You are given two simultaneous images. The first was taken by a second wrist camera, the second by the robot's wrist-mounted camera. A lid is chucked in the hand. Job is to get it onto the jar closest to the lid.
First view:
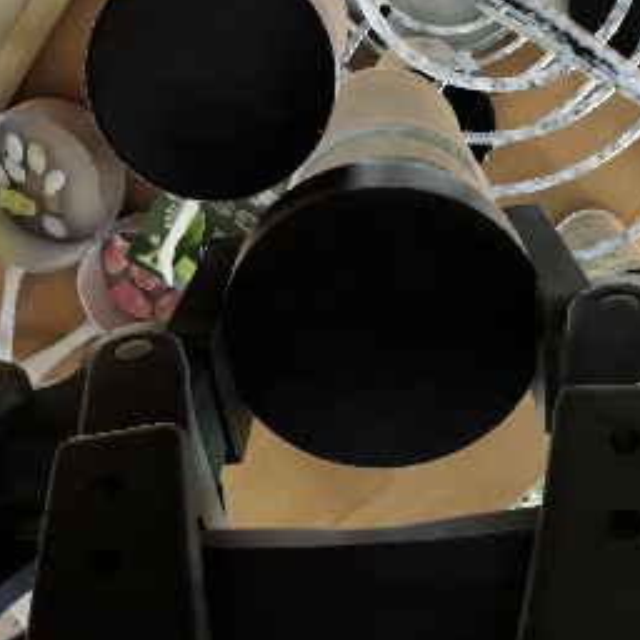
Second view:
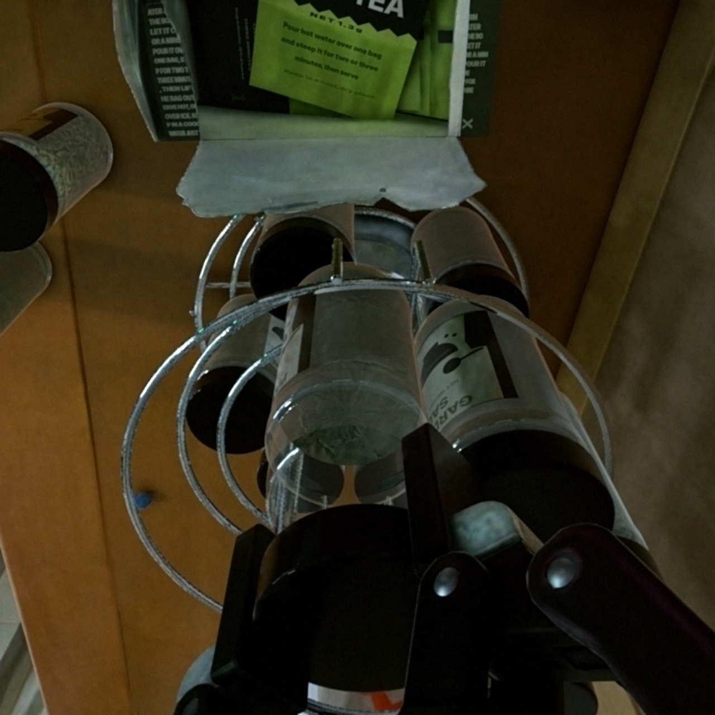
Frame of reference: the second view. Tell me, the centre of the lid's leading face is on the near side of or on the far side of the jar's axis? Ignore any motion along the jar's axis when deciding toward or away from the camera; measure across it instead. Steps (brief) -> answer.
The second view: leading end at [365, 578], jar at [348, 451]
The first view: leading end at [382, 303], jar at [389, 232]
Let g be the gap along the axis, d the offset away from the second view's camera, and s the offset to the right in the second view
s ≈ 3.7 mm
In the second view it looks 26.6 mm out along the axis: 0.65 g + 0.76 d - 0.01 s = 26.6
In the first view it looks 10.4 mm out along the axis: 0.37 g - 0.76 d - 0.53 s = 10.4
Solving: g = 38.2 mm, d = 2.3 mm
Answer: far side
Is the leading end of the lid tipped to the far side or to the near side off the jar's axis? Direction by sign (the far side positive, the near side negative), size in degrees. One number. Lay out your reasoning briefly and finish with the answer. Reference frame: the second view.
Leading end at [365, 578]
10 mm back along its center line: [365, 619]
If it were straight, that would be at [366, 619]
The difference has a component of 0.2 px to the far side
At about 3.16 px/mm, that's 0.2 / 3.16 = 0.1 mm
Its rear end leans asin(0.1 / 10) = 1° that way, so its leading end points to the near side
Answer: -1
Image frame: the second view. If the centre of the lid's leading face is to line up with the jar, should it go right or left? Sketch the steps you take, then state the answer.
Leading end at [365, 578], jar at [348, 451]
Gap along the axis ≈ 38.2 mm
Pushed straight on, it lands at [362, 458]
Its miss has a component of 14.0 px right
Scale that way ≈ 3.82 px/mm
Offset = 14.0 / 3.82 = 3.7 mm
Answer: left
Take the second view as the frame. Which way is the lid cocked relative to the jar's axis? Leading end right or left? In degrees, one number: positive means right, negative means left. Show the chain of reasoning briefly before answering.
Leading end at [365, 578]
10 mm back along its center line: [365, 619]
If it were straight, that would be at [366, 619]
The difference has a component of 0.8 px left
At about 5.02 px/mm, that's 0.8 / 5.02 = 0.2 mm
Its rear end leans asin(0.2 / 10) = 1° that way, so its leading end points right
Answer: 1
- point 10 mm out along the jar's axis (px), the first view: [390, 252]
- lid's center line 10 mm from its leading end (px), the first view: [384, 336]
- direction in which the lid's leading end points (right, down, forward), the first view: [0.03, -0.24, 0.97]
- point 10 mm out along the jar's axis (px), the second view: [348, 477]
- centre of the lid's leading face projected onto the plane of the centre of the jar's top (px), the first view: [379, 213]
